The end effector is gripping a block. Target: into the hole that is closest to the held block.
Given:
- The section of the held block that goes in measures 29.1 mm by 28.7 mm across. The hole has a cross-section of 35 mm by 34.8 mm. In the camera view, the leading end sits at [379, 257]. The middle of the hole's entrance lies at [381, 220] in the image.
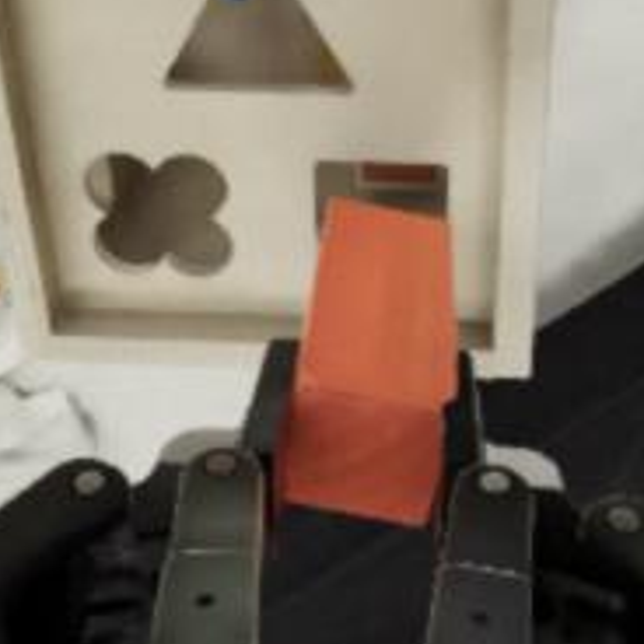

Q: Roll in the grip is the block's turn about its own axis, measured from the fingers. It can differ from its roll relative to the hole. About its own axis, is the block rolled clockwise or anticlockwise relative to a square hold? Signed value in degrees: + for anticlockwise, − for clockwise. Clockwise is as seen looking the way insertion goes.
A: -10

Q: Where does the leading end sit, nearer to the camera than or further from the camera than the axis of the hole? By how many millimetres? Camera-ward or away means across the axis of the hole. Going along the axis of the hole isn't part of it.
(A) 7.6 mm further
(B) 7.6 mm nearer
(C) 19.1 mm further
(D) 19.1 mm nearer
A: B

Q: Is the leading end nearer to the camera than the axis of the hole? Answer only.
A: yes

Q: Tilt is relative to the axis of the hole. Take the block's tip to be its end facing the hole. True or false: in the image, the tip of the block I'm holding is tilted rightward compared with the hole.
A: False

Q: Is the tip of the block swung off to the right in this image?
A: No.

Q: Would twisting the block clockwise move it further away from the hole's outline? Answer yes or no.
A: Yes

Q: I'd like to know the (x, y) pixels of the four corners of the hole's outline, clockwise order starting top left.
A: [313, 161], [448, 164], [446, 276], [318, 272]

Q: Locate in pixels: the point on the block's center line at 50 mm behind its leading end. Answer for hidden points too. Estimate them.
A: [367, 417]

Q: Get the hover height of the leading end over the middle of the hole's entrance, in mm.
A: 26.7 mm

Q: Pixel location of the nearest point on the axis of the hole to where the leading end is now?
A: [373, 283]

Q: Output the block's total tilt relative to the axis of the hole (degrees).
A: 2°
